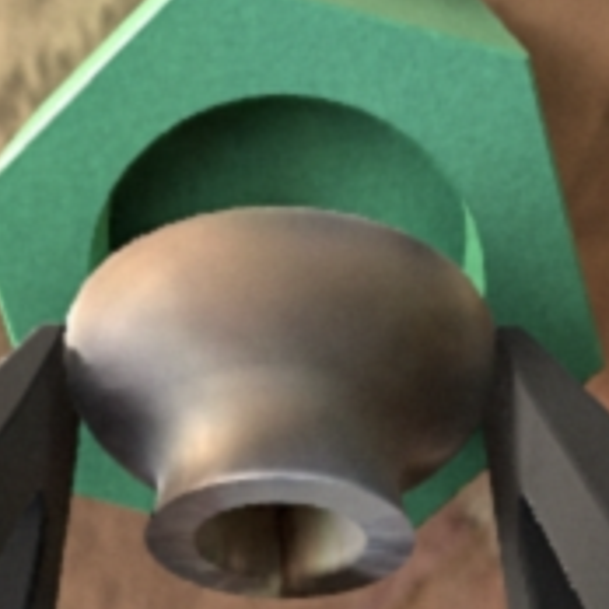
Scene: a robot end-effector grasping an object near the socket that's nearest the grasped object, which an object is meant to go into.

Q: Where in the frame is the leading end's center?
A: (279, 330)
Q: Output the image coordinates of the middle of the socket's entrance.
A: (284, 285)
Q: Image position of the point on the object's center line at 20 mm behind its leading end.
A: (279, 538)
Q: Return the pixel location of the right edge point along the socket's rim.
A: (484, 295)
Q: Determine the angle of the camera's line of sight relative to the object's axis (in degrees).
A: 57.4°
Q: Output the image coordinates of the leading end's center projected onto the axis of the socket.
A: (282, 336)
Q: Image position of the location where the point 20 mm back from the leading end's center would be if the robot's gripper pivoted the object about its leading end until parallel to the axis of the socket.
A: (274, 456)
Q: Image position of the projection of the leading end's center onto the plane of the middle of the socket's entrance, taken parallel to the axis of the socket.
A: (281, 280)
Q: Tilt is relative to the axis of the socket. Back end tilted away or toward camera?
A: away
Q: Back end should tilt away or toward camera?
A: toward
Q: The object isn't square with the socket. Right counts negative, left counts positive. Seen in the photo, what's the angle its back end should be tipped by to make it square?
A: 1.9°
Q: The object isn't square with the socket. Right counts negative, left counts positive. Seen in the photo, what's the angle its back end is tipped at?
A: -1.9°
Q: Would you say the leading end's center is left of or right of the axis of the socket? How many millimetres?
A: Left, 0.3 mm
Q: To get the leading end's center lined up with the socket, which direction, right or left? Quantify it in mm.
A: Right, 0.3 mm
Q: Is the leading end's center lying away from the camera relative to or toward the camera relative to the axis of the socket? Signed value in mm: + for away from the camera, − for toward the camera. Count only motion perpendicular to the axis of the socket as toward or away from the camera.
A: -0.6
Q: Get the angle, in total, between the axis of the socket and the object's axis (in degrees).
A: 28.1°
